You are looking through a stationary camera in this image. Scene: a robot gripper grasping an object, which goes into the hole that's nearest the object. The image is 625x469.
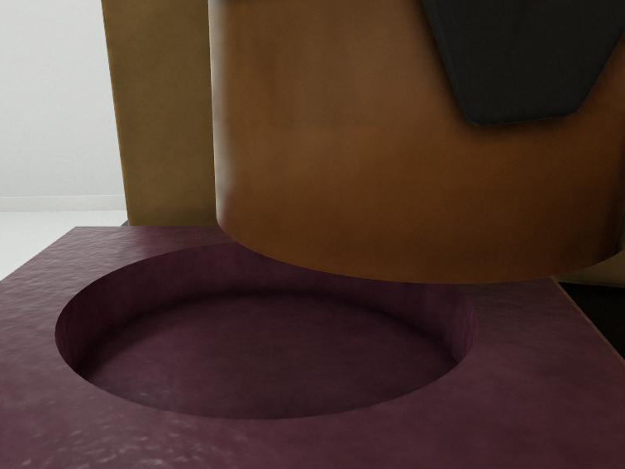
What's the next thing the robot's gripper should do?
Shift the object 30.4 mm to the left and 20.2 mm nearer to the camera. Then guide it straight in.
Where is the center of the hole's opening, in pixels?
(258, 302)
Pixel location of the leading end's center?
(404, 211)
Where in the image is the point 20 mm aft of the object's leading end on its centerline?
(413, 117)
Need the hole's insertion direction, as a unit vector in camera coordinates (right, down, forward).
[0.07, 0.91, 0.40]
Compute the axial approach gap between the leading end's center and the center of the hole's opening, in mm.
13.9
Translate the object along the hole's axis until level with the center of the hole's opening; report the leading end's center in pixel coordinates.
(400, 270)
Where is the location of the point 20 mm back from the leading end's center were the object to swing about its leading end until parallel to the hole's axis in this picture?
(411, 117)
